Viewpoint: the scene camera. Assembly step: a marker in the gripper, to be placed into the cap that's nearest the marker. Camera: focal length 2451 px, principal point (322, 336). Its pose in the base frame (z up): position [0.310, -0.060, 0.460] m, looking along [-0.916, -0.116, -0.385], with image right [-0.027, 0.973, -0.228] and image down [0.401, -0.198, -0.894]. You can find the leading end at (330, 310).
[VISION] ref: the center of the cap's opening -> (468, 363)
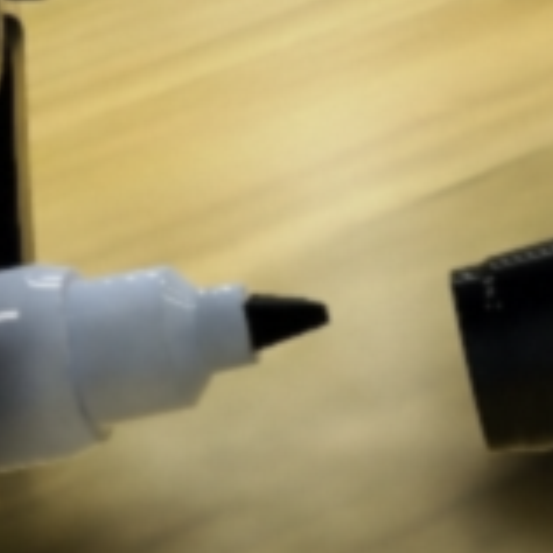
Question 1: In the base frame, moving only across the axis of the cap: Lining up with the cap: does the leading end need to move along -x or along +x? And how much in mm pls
+x, 4.2 mm
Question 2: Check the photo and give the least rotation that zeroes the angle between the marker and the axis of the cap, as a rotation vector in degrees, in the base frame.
[-1, 0, 5]
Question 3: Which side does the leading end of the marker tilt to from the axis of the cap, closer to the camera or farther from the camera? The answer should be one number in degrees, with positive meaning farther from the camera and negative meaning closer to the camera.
-4.7
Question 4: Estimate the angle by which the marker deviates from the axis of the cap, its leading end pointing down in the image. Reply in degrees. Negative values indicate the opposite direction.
1.4
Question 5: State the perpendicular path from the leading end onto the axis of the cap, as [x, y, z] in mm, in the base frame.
[4.2, 0.1, -5.3]
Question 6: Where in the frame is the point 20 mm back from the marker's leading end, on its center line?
(95, 355)
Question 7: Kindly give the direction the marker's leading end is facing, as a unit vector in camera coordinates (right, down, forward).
[0.97, -0.19, -0.16]
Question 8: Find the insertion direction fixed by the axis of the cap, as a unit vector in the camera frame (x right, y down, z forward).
[0.97, -0.21, -0.08]
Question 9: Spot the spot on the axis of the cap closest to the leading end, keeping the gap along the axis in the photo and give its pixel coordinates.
(346, 389)
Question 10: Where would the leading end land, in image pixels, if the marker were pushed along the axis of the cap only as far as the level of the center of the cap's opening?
(451, 283)
